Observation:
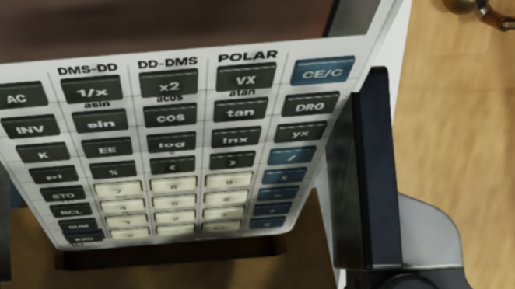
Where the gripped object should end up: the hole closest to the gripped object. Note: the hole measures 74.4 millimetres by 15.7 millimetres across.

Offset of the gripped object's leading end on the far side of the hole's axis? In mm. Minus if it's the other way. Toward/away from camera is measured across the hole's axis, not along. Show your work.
Leading end at (172, 226), hole at (170, 241)
Gap along the axis ≈ 12.1 mm
Pushed straight in, it lands at (172, 242)
Its miss has a component of 0.8 px towards the camera
Scale that way ≈ 2.84 px/mm
Offset = 0.8 / 2.84 = 0.3 mm
Answer: -0.3

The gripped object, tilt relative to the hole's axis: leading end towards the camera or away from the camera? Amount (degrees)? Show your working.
If it were straight, the gripped object would be seen about 25° from end-on
It's seen about 20° from end-on
Its back end leans 25 - 20 = 5° towards the camera, so its leading end points away from the camera
Answer: away, 5 degrees

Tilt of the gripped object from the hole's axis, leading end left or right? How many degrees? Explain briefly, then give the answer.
Leading end at (172, 226)
50 mm back along its center line: (168, 151)
If it were straight, that would be at (174, 135)
The difference has a component of 6.1 px left
At about 4.38 px/mm, that's 6.1 / 4.38 = 1.4 mm
Its back end leans asin(1.4 / 50) = 2° that way, so its leading end points right
Answer: right, 2 degrees

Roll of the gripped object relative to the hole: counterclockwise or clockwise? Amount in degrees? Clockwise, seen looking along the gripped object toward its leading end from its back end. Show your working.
Across its leading end, its midline runs from (62, 235) to (283, 217)
Matched to the hole, that would run from (62, 235) to (283, 217)
So it's rolled about 0°
Answer: 0 degrees
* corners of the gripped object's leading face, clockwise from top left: (61, 219), (281, 201), (286, 234), (62, 252)
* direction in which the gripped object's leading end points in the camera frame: [0.03, 0.35, 0.94]
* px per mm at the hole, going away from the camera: 2.8
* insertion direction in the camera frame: [0.00, 0.42, 0.91]
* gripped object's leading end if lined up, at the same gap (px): (170, 225)
